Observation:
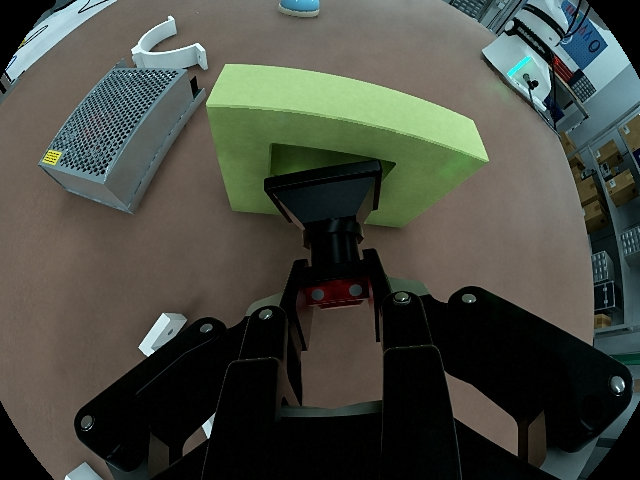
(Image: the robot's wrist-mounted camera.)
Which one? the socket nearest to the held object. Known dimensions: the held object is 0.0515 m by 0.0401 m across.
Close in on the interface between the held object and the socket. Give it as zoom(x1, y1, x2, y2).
zoom(190, 100, 480, 390)
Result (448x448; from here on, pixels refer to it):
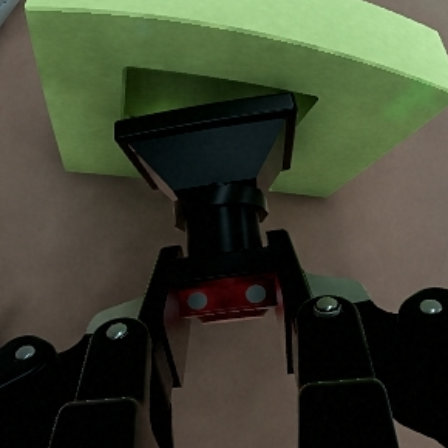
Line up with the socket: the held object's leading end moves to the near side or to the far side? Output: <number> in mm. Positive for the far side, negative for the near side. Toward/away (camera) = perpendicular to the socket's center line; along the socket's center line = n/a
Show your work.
Leading end at (211, 137), socket at (209, 121)
Gap along the axis ≈ 4.1 mm
Pushed straight in, it lands at (211, 126)
Its miss has a component of 4.7 px to the far side
Scale that way ≈ 1.64 px/mm
Offset = 4.7 / 1.64 = 2.9 mm
=> -2.9
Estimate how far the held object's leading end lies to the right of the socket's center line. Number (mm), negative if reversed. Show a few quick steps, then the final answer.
Leading end at (211, 137), socket at (209, 121)
Gap along the axis ≈ 4.1 mm
Pushed straight in, it lands at (211, 126)
Its miss has a component of 2.2 px right
Scale that way ≈ 3.11 px/mm
Offset = 2.2 / 3.11 = 0.7 mm
=> 0.7
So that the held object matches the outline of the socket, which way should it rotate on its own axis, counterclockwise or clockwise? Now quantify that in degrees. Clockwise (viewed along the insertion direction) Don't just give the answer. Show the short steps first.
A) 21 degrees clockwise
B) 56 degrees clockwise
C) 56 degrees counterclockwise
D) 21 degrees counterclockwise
Across its leading end, its midline runs from (134, 150) to (290, 125)
Matched to the socket, that would run from (130, 136) to (284, 140)
So it's rolled about 21° counterclockwise
=> A
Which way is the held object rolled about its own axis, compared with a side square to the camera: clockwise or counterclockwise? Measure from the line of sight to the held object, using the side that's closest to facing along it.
counterclockwise
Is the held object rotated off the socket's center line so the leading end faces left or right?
left
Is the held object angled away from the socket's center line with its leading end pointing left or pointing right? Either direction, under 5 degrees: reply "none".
left
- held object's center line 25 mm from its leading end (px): (220, 210)
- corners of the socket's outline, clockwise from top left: (122, 65), (320, 97), (267, 162), (119, 145)
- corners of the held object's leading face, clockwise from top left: (112, 119), (293, 88), (287, 153), (150, 174)
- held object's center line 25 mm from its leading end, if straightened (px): (210, 211)
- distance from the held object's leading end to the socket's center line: 3.0 mm
